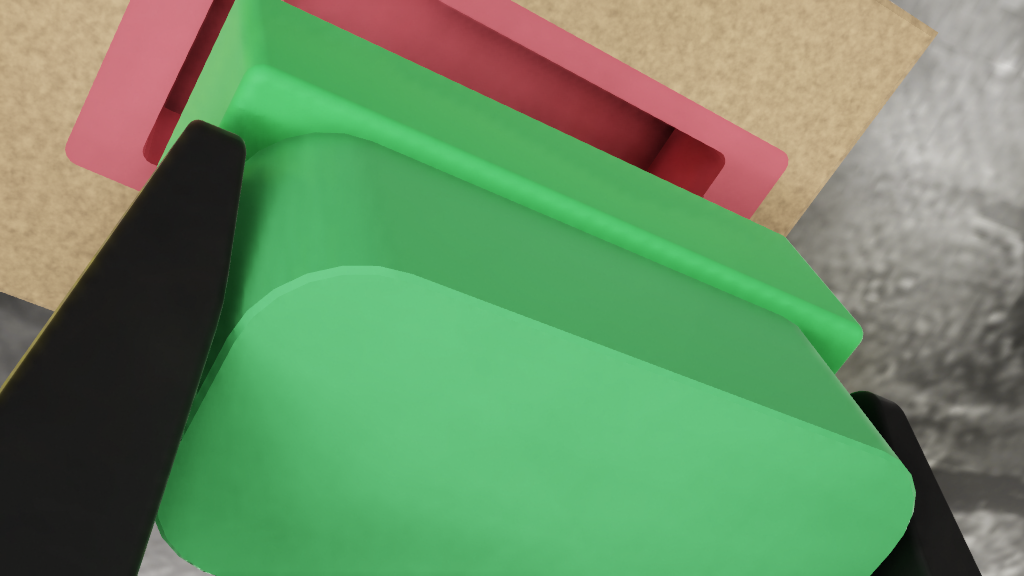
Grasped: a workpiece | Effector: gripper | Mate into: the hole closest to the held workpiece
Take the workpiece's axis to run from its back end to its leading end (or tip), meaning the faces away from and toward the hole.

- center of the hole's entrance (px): (447, 157)
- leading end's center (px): (472, 256)
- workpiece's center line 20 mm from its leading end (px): (517, 372)
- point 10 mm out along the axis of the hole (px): (457, 192)
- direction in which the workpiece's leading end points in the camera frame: [-0.23, -0.53, 0.82]
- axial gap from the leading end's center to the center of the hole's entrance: 27.9 mm
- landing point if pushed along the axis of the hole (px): (442, 147)
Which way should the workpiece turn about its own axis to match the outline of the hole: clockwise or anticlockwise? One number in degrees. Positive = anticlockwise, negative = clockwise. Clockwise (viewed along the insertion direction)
-1
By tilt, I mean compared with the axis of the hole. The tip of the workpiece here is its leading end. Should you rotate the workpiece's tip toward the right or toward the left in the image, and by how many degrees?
Toward the right, 3°
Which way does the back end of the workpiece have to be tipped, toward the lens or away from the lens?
Toward the lens
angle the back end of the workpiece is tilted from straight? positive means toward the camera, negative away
-3°
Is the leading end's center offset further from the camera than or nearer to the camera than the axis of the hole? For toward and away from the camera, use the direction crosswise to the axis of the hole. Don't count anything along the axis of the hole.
nearer
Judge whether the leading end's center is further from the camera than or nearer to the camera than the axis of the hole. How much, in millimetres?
nearer, 1.5 mm
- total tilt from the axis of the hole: 5 deg
